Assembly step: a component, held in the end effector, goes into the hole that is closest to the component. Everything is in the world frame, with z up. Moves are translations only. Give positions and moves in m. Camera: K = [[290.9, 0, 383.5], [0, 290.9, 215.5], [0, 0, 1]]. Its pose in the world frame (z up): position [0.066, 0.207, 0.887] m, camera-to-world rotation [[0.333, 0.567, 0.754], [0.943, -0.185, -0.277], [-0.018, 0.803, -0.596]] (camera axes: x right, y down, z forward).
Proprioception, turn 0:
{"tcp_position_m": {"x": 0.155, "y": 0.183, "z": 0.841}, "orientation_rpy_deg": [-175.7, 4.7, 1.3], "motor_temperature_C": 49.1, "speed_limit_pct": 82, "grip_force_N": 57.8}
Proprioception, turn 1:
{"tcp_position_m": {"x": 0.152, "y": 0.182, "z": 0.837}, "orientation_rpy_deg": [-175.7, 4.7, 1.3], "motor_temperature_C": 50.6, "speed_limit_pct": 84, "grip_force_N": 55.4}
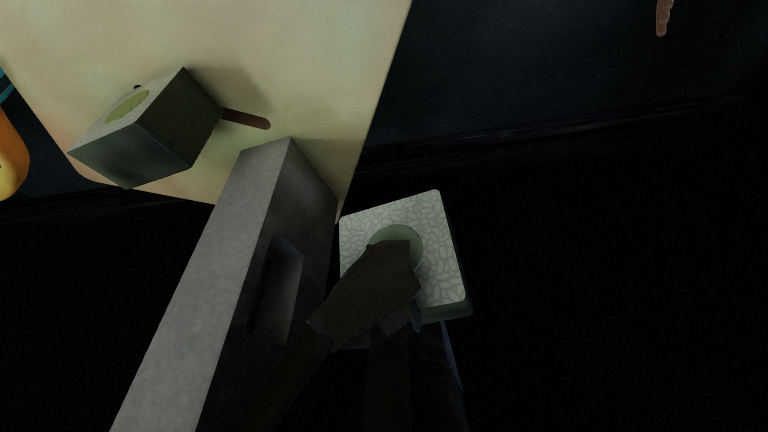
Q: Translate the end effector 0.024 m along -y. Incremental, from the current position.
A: {"x": 0.000, "y": -0.024, "z": 0.000}

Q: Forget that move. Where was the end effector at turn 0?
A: {"x": 0.155, "y": 0.183, "z": 0.841}
